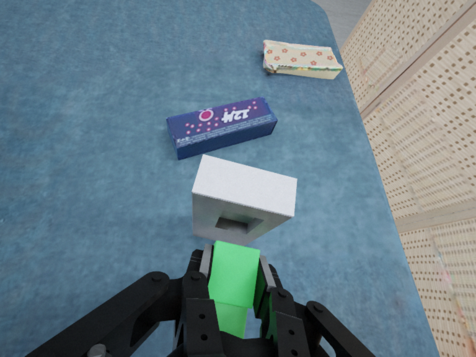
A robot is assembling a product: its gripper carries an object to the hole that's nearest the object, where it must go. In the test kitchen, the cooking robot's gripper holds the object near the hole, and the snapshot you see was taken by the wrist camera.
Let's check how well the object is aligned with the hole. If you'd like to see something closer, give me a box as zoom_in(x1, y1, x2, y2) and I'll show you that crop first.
zoom_in(120, 150, 320, 350)
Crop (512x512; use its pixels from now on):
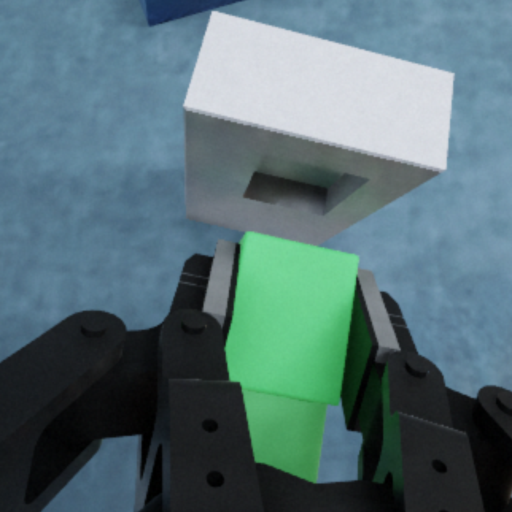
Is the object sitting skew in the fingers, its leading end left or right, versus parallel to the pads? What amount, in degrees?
Right, 1°
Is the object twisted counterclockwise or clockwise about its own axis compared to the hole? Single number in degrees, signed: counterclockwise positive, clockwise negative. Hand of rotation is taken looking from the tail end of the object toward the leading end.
0
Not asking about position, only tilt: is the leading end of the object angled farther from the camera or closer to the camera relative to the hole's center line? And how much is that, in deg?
0°
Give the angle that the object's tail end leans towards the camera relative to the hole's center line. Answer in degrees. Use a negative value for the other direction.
0
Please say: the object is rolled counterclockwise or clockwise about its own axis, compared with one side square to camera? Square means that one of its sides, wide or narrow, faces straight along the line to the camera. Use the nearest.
Clockwise
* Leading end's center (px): [284, 255]
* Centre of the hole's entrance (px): [297, 189]
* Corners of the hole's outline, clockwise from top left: [261, 152], [370, 179], [323, 216], [242, 197]
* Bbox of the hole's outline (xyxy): [242, 152, 370, 216]
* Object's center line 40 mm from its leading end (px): [256, 399]
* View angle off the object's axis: 82°
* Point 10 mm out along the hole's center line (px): [291, 218]
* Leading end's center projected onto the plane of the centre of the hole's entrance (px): [298, 186]
